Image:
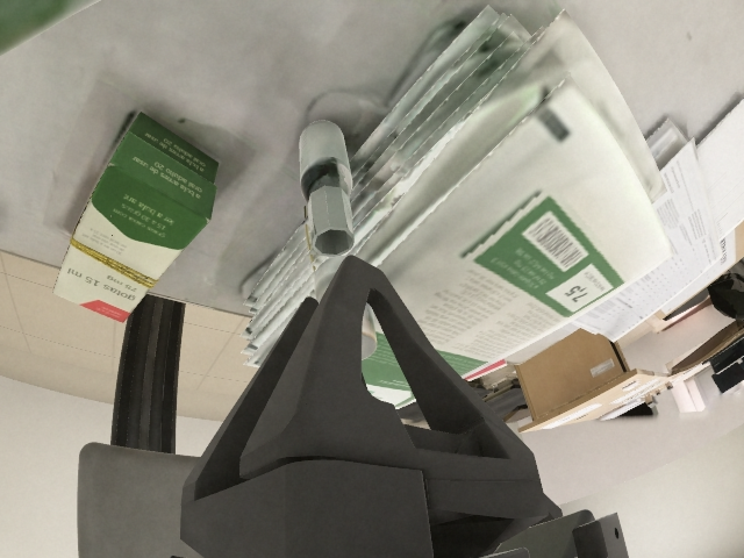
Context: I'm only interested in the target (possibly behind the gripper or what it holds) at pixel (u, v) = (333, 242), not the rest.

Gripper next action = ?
Tilt the held object's rear end 2° away from the camera, pivoting on its leading end. Shift the held object 1.5 mm left and 1.4 mm towards the camera. Then push it straight on.
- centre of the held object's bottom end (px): (342,275)
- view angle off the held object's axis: 51°
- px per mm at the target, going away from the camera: 1.8
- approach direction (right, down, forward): [-0.17, -0.79, 0.58]
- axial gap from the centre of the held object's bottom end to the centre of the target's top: 15.0 mm
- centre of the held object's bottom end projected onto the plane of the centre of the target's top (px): (337,244)
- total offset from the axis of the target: 2.0 mm
